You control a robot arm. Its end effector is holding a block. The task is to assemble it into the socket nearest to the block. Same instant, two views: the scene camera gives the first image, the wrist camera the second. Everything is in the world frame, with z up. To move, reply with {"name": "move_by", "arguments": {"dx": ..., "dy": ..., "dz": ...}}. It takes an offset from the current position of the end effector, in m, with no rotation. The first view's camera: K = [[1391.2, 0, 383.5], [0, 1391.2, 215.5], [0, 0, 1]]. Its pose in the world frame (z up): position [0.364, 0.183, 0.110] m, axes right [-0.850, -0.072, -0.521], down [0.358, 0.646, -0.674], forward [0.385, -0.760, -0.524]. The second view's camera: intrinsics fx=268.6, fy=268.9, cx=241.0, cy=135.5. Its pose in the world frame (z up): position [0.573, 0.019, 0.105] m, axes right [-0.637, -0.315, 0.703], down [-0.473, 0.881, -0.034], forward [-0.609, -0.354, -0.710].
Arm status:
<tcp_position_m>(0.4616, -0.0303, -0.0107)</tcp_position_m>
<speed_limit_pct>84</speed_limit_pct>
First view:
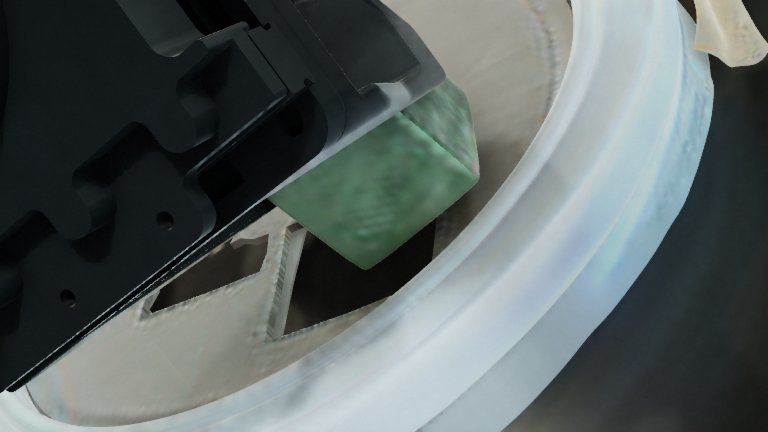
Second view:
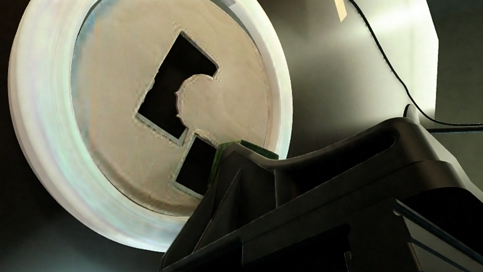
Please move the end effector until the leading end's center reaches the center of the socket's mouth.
{"name": "move_by", "arguments": {"dx": 0.0165, "dy": 0.0064, "dz": -0.0041}}
